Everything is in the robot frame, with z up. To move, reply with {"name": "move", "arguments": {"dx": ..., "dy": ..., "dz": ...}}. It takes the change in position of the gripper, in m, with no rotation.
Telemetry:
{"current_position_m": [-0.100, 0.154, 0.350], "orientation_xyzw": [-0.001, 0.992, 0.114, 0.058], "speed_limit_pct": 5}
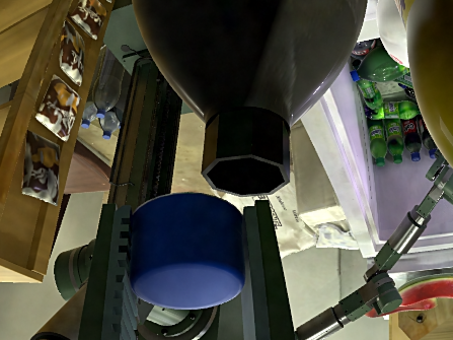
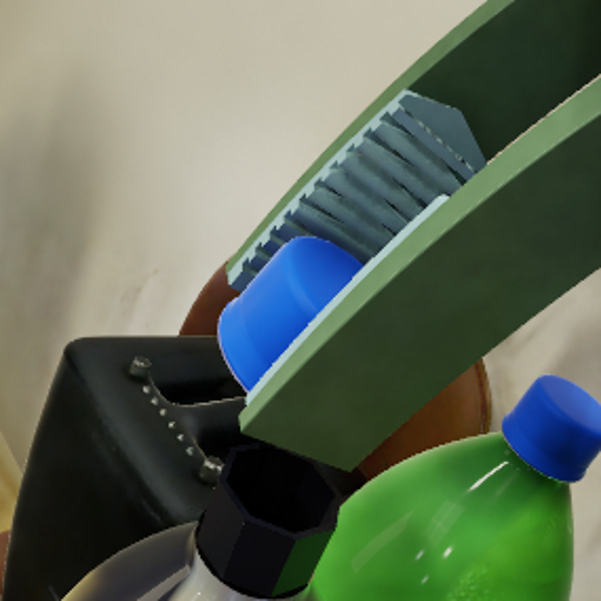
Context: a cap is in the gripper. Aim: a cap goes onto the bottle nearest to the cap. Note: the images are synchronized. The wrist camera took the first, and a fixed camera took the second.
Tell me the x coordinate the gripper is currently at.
-0.100
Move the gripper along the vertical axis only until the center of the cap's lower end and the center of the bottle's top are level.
{"name": "move", "arguments": {"dx": 0.000, "dy": 0.000, "dz": -0.015}}
